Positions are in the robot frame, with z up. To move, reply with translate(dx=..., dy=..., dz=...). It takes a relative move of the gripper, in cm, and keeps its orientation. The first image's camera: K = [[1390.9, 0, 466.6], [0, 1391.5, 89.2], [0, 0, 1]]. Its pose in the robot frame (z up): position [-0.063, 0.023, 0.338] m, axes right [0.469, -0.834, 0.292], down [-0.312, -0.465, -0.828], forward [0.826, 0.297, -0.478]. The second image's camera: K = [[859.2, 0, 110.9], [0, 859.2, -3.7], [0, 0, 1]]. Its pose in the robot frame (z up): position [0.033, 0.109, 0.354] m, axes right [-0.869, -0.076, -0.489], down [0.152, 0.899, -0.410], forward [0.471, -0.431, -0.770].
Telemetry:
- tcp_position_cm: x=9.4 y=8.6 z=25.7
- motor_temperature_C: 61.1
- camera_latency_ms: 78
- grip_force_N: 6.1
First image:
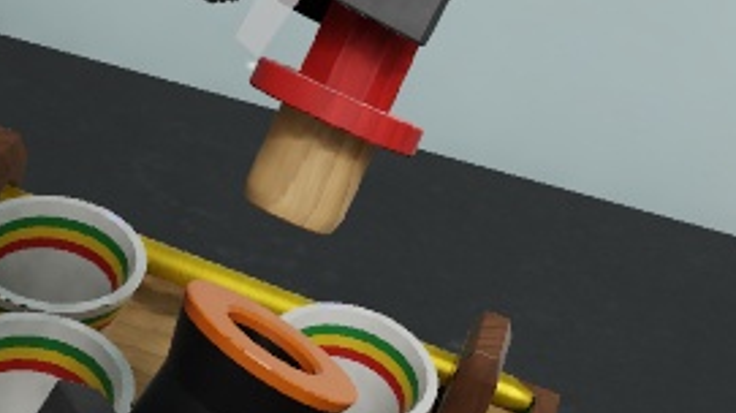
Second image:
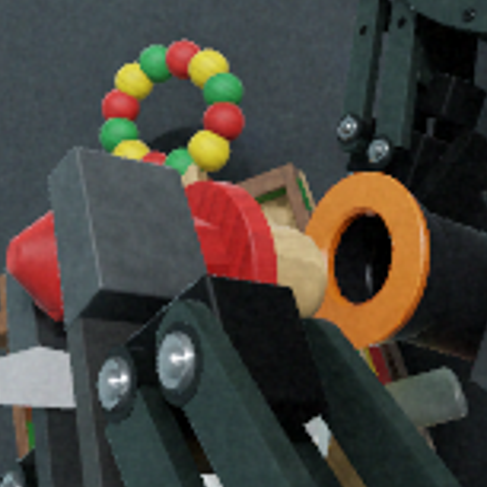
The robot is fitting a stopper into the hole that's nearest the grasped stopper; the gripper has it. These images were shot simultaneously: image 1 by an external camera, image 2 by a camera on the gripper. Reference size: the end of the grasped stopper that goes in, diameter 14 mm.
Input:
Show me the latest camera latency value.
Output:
78 ms
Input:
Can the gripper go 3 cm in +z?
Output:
translate(dx=0.0, dy=0.0, dz=3.0)
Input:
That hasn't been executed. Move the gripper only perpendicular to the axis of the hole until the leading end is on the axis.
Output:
translate(dx=0.3, dy=-0.7, dz=-0.3)
